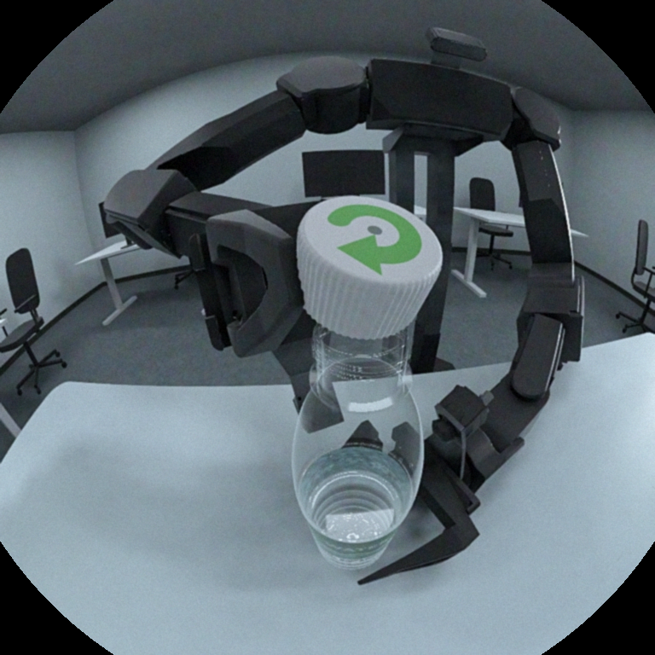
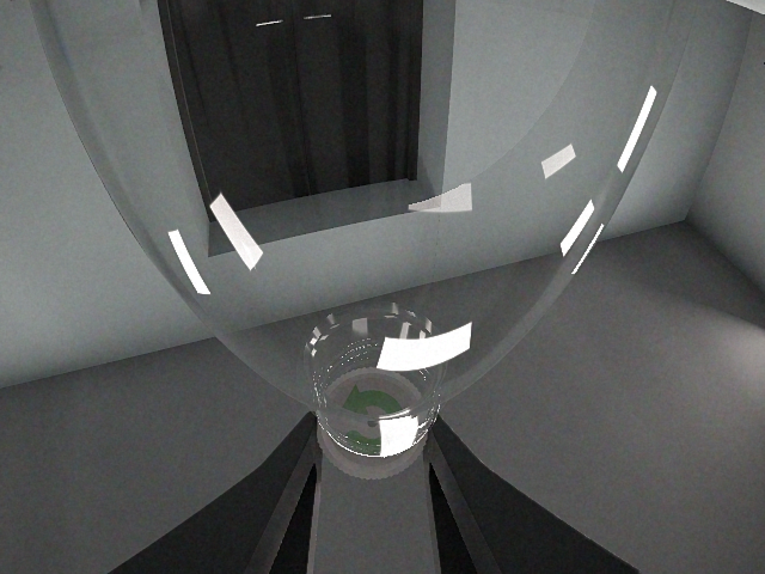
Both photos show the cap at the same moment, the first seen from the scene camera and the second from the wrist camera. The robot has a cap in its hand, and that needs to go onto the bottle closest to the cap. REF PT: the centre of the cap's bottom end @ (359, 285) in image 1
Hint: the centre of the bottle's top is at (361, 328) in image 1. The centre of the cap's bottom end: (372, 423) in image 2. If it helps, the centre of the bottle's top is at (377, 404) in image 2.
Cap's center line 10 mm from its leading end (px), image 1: (367, 255)
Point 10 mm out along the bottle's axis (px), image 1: (362, 295)
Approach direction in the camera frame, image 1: [0.06, 0.85, 0.52]
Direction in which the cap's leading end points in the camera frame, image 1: [-0.10, 0.54, 0.83]
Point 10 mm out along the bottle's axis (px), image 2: (377, 422)
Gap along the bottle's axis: 13.9 mm
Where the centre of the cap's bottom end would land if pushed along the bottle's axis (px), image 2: (370, 398)
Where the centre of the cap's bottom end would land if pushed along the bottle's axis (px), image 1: (359, 332)
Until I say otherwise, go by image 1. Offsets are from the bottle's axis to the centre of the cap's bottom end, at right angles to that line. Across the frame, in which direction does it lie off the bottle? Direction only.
left
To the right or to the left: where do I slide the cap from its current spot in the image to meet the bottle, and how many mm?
To the right, 0.7 mm
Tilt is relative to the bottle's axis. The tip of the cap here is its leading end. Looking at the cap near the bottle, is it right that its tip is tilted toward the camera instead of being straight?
No
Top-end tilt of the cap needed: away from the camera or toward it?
The top end needs tilting 24.9° away from the camera.
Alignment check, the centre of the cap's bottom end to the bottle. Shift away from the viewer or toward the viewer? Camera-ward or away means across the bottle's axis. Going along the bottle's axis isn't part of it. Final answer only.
Away
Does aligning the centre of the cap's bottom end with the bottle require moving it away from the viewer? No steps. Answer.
Yes
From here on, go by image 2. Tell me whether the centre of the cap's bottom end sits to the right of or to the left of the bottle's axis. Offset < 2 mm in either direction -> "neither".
neither
